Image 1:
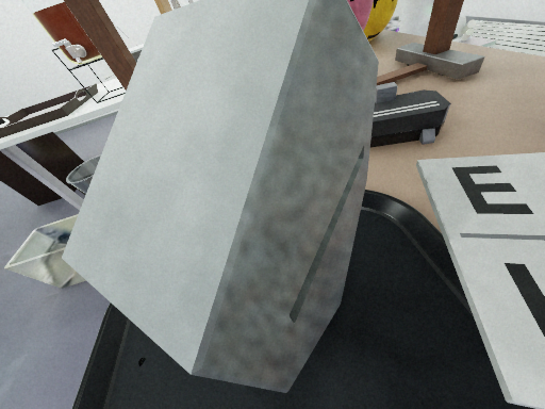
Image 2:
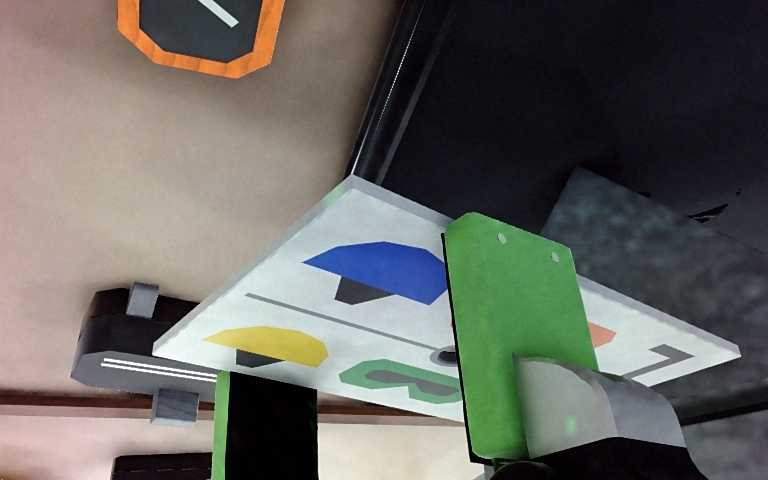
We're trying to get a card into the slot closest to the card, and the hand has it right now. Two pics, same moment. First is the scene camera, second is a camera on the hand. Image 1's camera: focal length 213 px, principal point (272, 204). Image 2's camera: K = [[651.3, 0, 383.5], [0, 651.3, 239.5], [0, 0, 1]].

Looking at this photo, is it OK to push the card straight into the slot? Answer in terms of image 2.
No. Swing the card's rear end 18 degrees right, pivoting on its leading end. Then slide it straight in.
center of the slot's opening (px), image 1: (337, 214)
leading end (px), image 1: (445, 237)
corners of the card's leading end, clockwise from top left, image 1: (417, 159), (513, 399), (504, 400), (415, 165)
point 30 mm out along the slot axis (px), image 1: (438, 238)
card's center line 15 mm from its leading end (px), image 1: (511, 240)
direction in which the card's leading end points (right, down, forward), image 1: [-0.95, 0.00, 0.30]
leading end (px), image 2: (607, 394)
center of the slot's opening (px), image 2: (643, 419)
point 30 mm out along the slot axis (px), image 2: (612, 395)
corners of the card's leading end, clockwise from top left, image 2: (507, 422), (736, 344), (740, 357), (509, 432)
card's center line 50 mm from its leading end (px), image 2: (474, 354)
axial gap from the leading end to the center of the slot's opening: 31.7 mm
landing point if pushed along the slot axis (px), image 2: (641, 419)
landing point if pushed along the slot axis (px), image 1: (337, 212)
